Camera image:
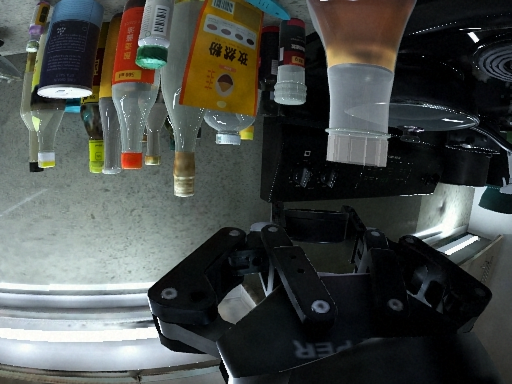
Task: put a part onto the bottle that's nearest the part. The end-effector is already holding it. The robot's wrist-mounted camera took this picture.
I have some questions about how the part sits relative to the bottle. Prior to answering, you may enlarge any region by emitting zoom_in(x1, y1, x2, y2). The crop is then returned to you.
zoom_in(200, 90, 410, 300)
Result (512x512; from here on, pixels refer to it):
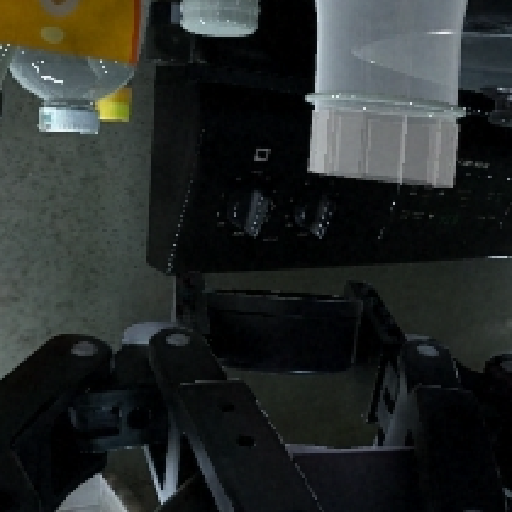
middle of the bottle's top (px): (381, 178)
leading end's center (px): (281, 293)
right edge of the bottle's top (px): (452, 186)
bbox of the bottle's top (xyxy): [308, 170, 452, 187]
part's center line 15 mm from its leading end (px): (276, 353)
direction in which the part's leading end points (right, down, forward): [0.06, -1.00, 0.01]
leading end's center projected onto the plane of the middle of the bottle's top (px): (293, 168)
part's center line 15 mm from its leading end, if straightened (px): (274, 350)
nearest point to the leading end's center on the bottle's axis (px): (366, 305)
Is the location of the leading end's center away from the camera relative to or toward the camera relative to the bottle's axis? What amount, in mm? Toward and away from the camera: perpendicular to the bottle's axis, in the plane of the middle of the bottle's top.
Unclear from this view: somewhere between 11.0 mm toward and 20.0 mm away. A closer look or another angle would help.
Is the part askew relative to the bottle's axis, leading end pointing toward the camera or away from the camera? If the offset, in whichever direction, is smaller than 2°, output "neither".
away
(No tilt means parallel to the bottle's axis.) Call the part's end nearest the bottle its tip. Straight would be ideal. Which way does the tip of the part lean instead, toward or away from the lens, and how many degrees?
Away from the lens, 11°
